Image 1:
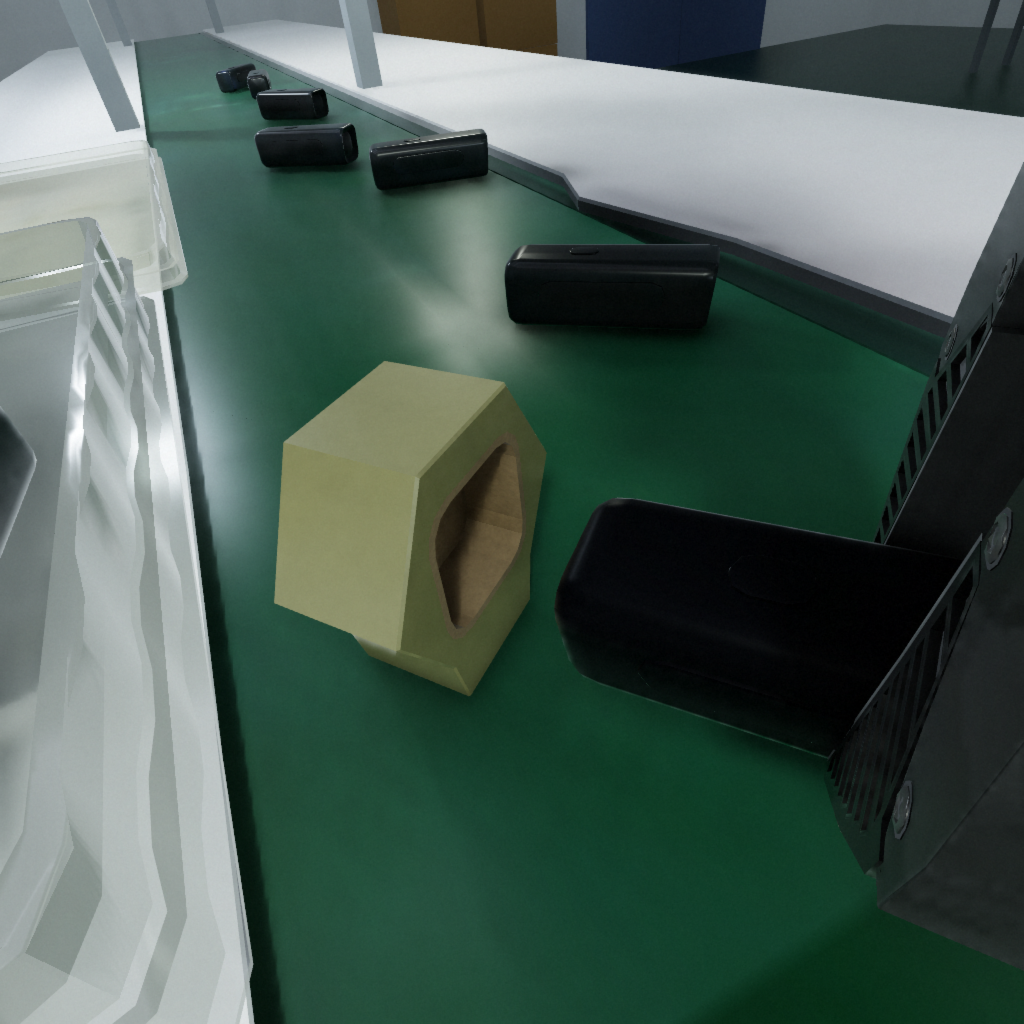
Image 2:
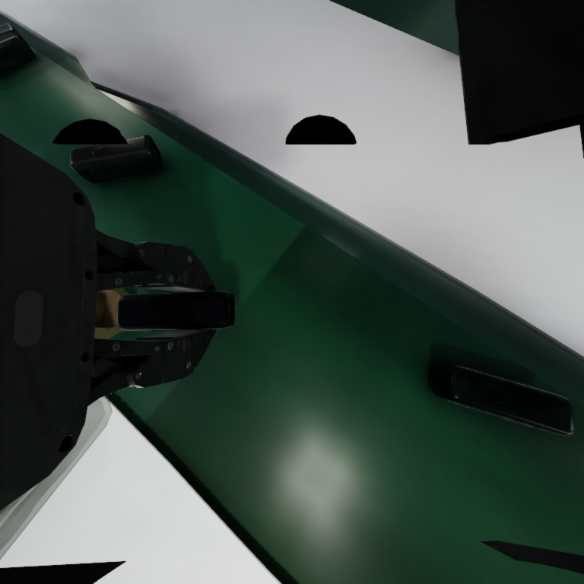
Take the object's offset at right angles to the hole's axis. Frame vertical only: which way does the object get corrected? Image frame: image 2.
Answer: Toward the top
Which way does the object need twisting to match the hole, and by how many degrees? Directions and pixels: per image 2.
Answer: Clockwise, 10°
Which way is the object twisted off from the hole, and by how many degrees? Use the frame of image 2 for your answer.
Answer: Counterclockwise, 10°
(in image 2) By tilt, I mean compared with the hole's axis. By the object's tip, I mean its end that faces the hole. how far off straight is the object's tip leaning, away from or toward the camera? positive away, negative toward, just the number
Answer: +4°
